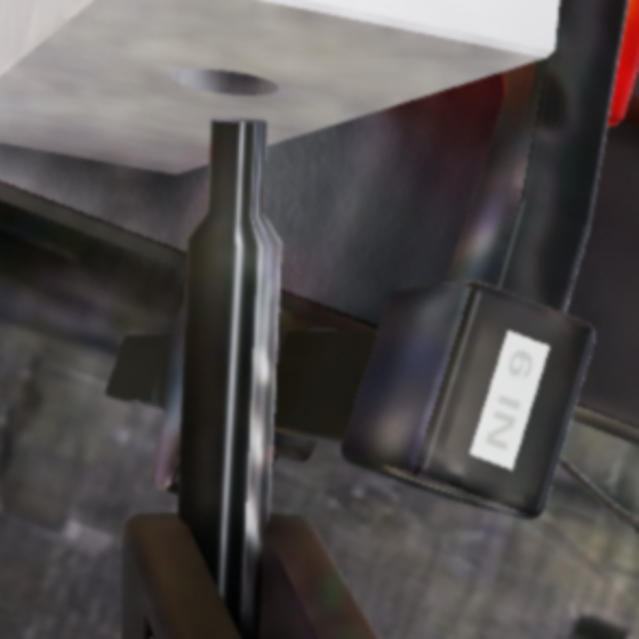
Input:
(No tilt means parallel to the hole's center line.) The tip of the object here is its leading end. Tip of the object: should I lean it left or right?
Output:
Right.
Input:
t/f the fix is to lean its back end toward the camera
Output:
true
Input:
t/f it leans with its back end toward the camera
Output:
false
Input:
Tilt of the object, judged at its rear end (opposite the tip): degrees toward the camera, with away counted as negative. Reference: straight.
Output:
-15°
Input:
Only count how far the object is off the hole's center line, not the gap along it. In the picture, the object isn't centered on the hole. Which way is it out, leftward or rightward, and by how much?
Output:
Rightward, 2.0 mm
